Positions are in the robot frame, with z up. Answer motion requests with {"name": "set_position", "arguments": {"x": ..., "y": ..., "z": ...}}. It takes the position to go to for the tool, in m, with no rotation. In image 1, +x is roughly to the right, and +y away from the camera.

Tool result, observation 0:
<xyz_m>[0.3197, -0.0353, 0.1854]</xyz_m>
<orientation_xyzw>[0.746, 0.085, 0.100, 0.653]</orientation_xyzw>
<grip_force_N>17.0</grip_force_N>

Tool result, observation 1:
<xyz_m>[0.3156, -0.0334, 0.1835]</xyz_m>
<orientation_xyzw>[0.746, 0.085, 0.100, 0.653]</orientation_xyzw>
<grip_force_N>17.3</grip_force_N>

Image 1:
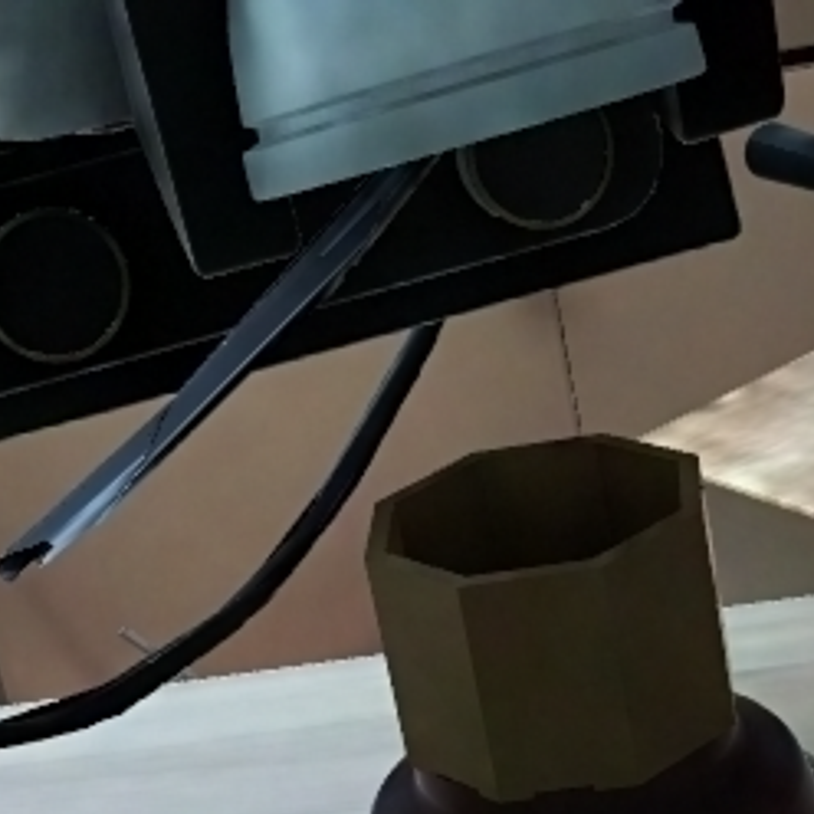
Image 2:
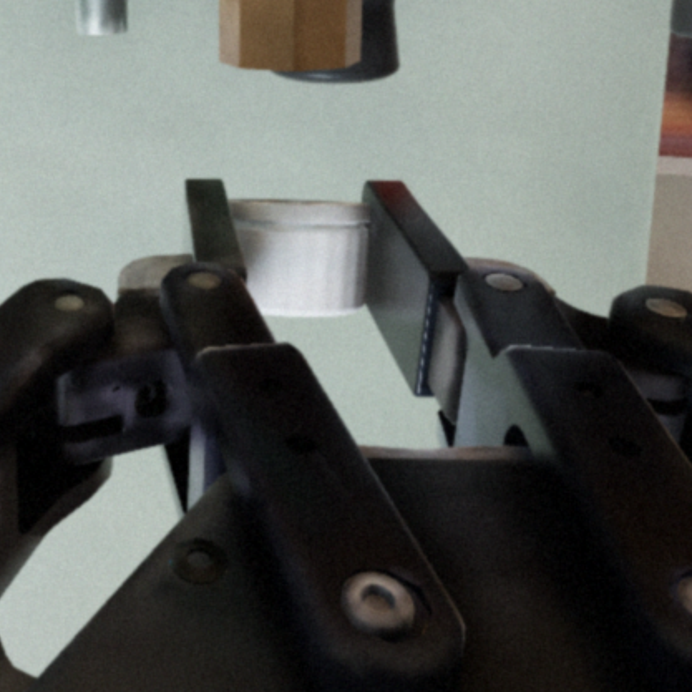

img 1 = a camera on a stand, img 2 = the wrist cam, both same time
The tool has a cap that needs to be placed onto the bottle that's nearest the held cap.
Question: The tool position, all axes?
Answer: [0.3156, -0.0334, 0.1835]

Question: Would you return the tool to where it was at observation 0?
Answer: {"name": "set_position", "arguments": {"x": 0.3197, "y": -0.0353, "z": 0.1854}}
